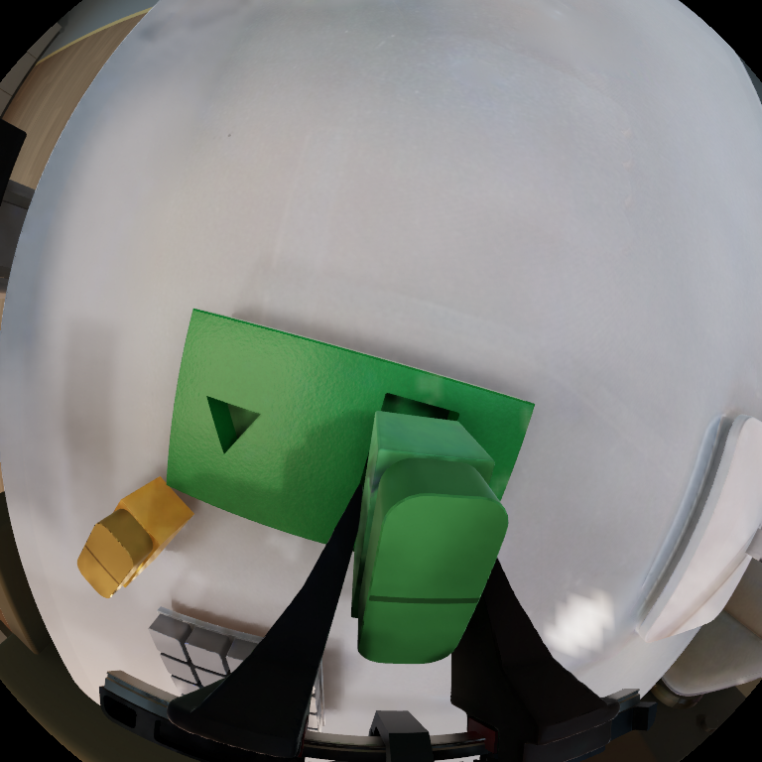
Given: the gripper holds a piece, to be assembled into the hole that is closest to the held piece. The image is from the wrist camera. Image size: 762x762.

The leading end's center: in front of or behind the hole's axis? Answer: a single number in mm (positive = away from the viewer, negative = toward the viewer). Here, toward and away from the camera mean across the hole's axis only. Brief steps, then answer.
Leading end at (403, 492), hole at (401, 473)
Gap along the axis ≈ 14.5 mm
Pushed straight in, it lands at (401, 478)
Its miss has a component of 5.1 px away from the viewer
Scale that way ≈ 2.17 px/mm
Offset = 5.1 / 2.17 = 2.4 mm
=> +2.4
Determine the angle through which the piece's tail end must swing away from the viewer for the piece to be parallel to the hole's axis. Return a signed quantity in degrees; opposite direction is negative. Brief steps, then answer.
Leading end at (403, 492)
50 mm back along its center line: (422, 581)
If it were straight, that would be at (416, 572)
The difference has a component of 11.2 px away from the viewer
At about 2.92 px/mm, that's 11.2 / 2.92 = 3.8 mm
Its tail end leans asin(3.8 / 50) = 4° that way, so its leading end points toward the viewer
=> -4
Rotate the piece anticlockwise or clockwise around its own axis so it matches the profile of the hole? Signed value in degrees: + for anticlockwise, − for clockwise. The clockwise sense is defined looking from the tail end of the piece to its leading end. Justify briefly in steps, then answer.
Across its leading end, its midline runs from (363, 488) to (442, 496)
Matched to the hole, that would run from (364, 483) to (440, 500)
So it's rolled about 7° anticlockwise
=> -7
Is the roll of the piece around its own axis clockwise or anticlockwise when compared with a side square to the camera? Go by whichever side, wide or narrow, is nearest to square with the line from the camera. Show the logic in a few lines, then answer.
Across its leading end, its midline runs from (363, 488) to (442, 496)
Square to the camera, that would run from (364, 500) to (442, 484)
So it's rolled about 20° clockwise
=> Clockwise
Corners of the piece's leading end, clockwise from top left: (375, 410), (459, 421), (426, 556), (354, 550)
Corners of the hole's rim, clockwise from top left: (385, 392), (460, 412), (414, 541), (347, 526)
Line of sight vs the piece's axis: 29°
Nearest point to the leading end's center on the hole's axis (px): (403, 487)
